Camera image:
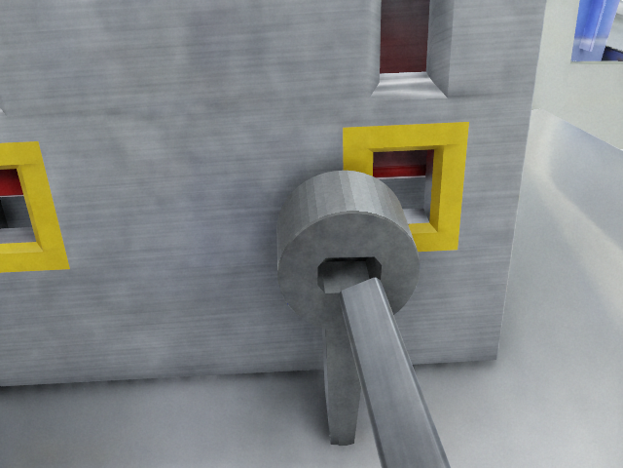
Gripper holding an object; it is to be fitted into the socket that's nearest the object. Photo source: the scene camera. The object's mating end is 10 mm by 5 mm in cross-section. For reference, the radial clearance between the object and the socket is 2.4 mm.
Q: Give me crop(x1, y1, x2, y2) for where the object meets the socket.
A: crop(280, 230, 480, 430)
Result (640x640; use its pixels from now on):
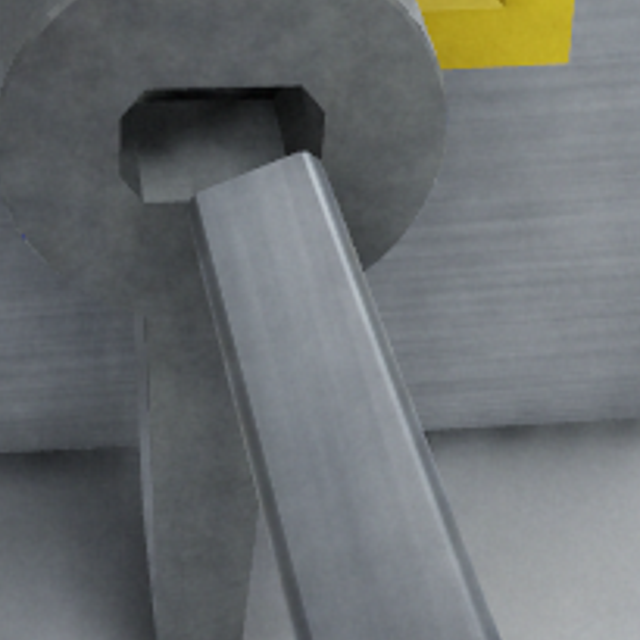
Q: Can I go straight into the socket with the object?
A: No. Tilt the object's back end 3 deg left and 5 deg away from the camera, pivoting on its leading end. Twist it 22 deg clockwise, as seen from its back end. Shift the object 1.8 mm left. Then guide it straight in.
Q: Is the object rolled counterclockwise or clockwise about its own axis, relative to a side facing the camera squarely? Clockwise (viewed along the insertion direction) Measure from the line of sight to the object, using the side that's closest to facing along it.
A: Counterclockwise
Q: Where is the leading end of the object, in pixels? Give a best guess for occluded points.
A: (256, 192)
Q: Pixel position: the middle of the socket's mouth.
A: (221, 144)
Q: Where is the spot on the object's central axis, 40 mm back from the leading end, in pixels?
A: (371, 560)
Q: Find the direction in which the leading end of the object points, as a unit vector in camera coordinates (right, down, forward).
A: [-0.09, -0.42, 0.90]
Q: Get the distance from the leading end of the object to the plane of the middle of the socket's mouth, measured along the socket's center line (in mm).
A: 5.4 mm
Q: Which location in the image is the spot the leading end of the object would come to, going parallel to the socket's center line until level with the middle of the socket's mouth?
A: (247, 149)
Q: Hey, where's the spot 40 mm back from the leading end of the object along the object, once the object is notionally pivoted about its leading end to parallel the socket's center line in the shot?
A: (342, 612)
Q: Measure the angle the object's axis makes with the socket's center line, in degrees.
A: 6 deg
